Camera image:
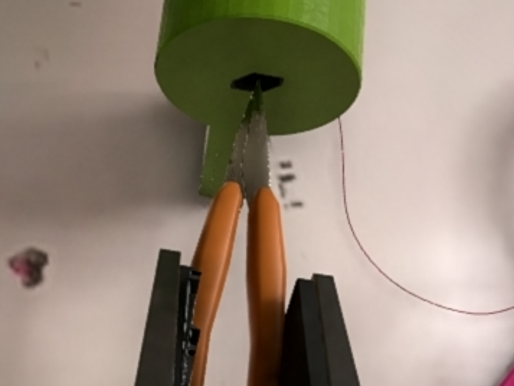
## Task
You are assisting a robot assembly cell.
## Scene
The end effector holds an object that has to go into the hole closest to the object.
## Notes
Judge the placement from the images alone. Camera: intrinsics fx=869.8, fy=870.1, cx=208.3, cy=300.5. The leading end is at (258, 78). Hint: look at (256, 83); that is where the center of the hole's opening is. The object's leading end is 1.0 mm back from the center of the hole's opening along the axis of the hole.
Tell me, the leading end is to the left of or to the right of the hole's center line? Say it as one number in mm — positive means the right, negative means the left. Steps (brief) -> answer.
Leading end at (258, 78), hole at (256, 83)
Gap along the axis ≈ 1.0 mm
Pushed straight in, it lands at (258, 74)
Its miss has a component of 1.1 px to the right
Scale that way ≈ 4.68 px/mm
Offset = 1.1 / 4.68 = 0.2 mm
Answer: 0.2
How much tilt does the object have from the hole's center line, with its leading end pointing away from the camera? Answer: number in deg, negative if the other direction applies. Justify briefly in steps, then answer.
If it were straight, the object would be seen about 56° from end-on
It's seen about 57° from end-on
Its rear end leans 57 - 56 = 1° further from the camera, so its leading end points nearer to the camera
Answer: -1
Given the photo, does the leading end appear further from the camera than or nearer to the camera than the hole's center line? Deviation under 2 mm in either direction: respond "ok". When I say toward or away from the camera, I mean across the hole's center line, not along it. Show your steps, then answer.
Leading end at (258, 78), hole at (256, 83)
Gap along the axis ≈ 1.0 mm
Pushed straight in, it lands at (258, 74)
Its miss has a component of 8.8 px nearer to the camera
Scale that way ≈ 2.7 px/mm
Offset = 8.8 / 2.7 = 3.3 mm
Answer: nearer
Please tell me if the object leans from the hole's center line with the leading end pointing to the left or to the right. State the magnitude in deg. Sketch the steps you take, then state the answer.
Leading end at (258, 78)
50 mm back along its center line: (235, 300)
If it were straight, that would be at (236, 299)
The difference has a component of 1.0 px to the left
At about 5.18 px/mm, that's 1.0 / 5.18 = 0.2 mm
Its rear end leans asin(0.2 / 50) = 0° that way
Answer: 0 degrees
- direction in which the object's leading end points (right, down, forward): [0.11, -0.94, 0.32]
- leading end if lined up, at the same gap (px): (256, 87)
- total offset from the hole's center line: 3.2 mm
